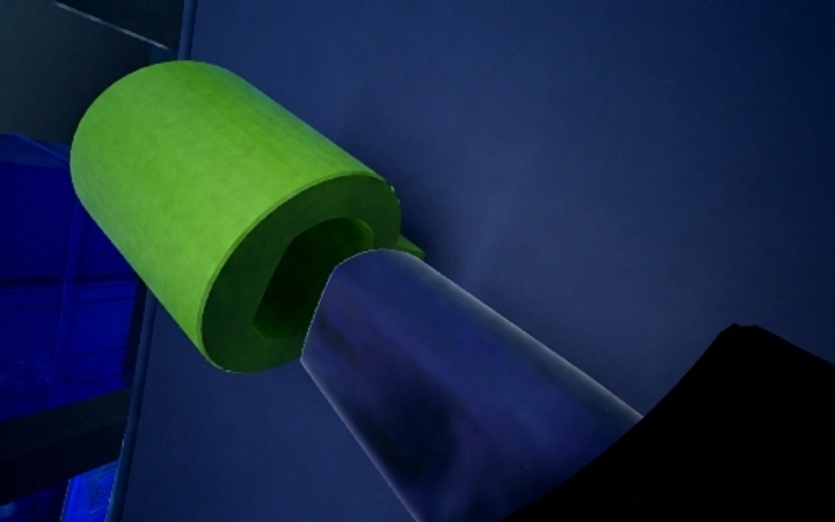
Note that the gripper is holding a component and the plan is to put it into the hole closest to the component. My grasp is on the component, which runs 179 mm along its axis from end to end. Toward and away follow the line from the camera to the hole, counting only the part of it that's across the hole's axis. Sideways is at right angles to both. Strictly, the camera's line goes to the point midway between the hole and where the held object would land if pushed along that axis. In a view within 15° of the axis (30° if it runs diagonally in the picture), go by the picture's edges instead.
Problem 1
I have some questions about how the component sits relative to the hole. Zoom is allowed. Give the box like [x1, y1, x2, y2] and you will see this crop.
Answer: [110, 80, 550, 520]
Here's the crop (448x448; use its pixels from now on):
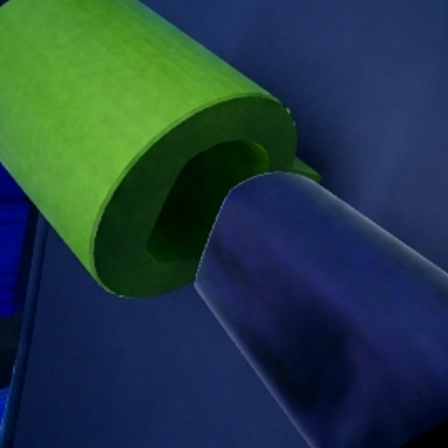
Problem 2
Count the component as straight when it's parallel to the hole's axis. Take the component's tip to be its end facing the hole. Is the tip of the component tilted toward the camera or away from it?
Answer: away
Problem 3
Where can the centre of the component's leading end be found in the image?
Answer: [262, 238]
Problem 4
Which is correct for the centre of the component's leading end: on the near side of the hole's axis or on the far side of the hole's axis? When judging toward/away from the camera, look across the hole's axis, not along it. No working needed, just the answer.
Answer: Far side
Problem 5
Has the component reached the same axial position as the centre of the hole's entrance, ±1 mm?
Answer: No
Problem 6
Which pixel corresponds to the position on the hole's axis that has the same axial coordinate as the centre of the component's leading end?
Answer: [254, 242]
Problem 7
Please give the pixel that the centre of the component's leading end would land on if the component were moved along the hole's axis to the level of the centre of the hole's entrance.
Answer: [220, 200]
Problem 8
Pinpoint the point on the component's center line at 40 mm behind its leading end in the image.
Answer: [399, 371]
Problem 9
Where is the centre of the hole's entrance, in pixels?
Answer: [212, 203]
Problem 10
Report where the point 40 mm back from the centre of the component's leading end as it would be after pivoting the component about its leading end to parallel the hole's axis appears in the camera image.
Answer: [412, 375]
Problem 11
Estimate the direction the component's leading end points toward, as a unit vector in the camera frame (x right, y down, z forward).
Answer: [-0.61, -0.43, 0.66]
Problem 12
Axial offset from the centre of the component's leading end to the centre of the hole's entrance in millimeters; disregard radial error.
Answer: 14.1 mm
